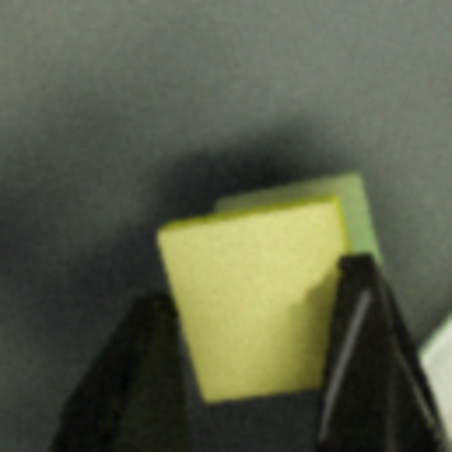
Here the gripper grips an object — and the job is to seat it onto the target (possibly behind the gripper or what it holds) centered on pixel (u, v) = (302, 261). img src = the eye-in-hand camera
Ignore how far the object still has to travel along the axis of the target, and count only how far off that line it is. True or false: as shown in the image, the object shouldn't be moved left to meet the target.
True
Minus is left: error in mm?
-3.2 mm
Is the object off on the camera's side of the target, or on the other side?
the camera's side
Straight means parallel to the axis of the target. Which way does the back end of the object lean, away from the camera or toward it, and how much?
Away from the camera, 6 degrees.
